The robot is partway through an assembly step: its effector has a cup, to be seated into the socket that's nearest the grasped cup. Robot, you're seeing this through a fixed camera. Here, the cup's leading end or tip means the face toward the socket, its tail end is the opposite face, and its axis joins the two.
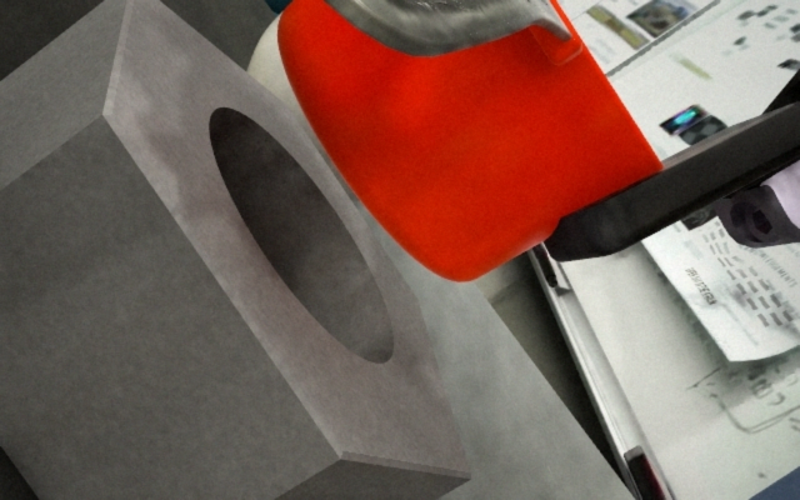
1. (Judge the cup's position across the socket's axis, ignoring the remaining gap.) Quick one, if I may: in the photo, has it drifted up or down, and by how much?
Up, 5.1 mm
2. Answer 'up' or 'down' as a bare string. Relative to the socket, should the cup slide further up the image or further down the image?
down
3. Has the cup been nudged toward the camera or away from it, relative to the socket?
Toward it
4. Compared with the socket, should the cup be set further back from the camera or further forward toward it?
Further back
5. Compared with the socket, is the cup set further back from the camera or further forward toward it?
Further forward
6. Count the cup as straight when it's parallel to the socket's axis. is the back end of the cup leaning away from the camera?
no
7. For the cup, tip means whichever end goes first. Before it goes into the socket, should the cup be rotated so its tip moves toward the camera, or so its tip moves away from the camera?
It should be rotated so its tip moves toward the camera.
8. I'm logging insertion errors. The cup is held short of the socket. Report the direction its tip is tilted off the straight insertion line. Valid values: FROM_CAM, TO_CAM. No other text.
FROM_CAM
